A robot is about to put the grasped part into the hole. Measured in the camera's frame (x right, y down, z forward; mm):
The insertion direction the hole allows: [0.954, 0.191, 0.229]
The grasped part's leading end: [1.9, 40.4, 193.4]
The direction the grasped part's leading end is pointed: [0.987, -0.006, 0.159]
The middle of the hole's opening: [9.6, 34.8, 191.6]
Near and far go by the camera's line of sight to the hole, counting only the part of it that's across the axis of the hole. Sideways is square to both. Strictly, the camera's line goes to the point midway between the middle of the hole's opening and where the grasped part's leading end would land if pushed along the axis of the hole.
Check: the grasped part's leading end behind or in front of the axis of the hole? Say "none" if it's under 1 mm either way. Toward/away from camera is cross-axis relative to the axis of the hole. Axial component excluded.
Behind
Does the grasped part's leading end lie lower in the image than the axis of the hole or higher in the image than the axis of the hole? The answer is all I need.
Lower
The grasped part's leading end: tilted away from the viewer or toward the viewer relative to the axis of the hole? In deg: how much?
Toward, 6 degrees
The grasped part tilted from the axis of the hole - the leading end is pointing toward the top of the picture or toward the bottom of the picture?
Up
